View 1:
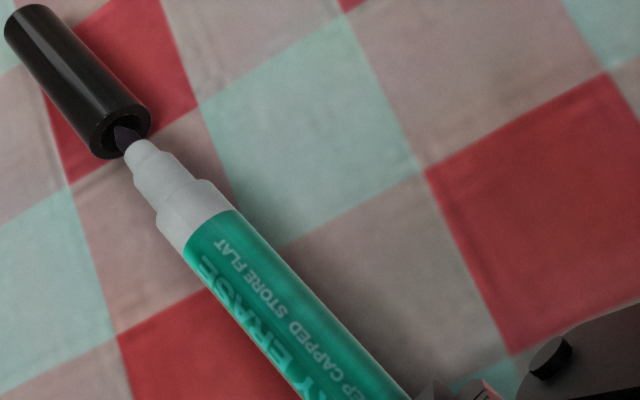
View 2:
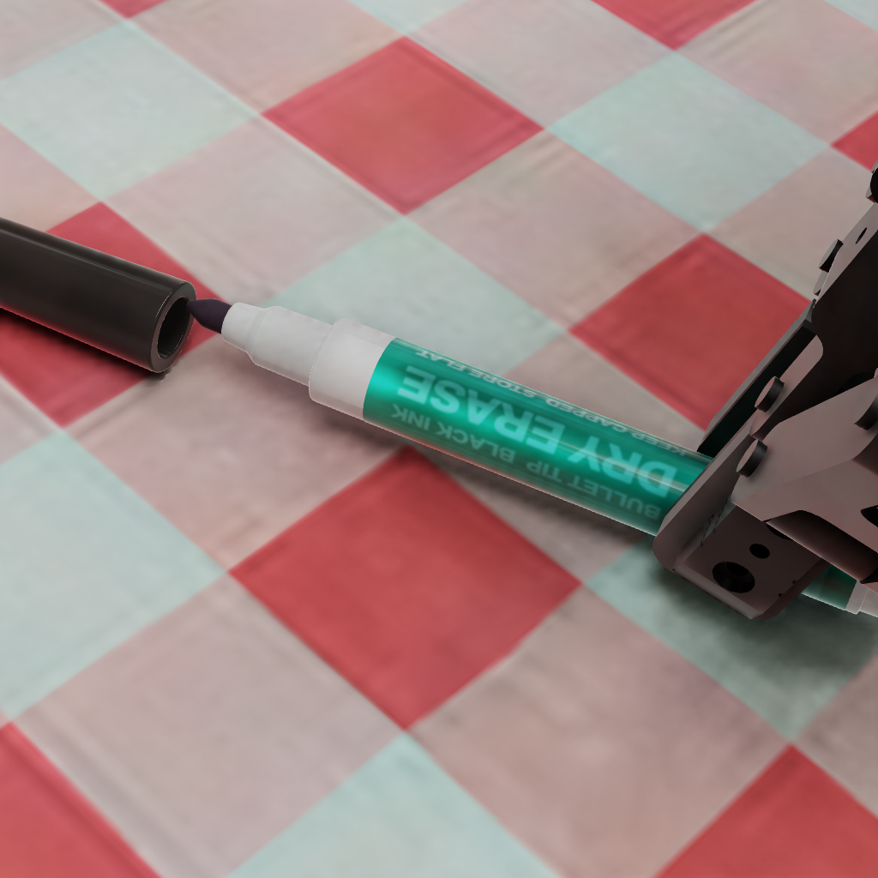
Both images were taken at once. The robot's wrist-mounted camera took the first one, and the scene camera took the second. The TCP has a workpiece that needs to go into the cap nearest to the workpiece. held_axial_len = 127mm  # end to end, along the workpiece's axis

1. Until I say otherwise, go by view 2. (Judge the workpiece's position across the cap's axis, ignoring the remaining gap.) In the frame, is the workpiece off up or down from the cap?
up
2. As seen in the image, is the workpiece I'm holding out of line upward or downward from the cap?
upward
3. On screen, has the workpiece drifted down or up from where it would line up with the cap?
Up
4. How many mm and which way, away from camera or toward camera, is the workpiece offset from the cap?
3 mm toward the camera.
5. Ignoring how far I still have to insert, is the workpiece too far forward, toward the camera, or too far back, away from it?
It's too far forward.
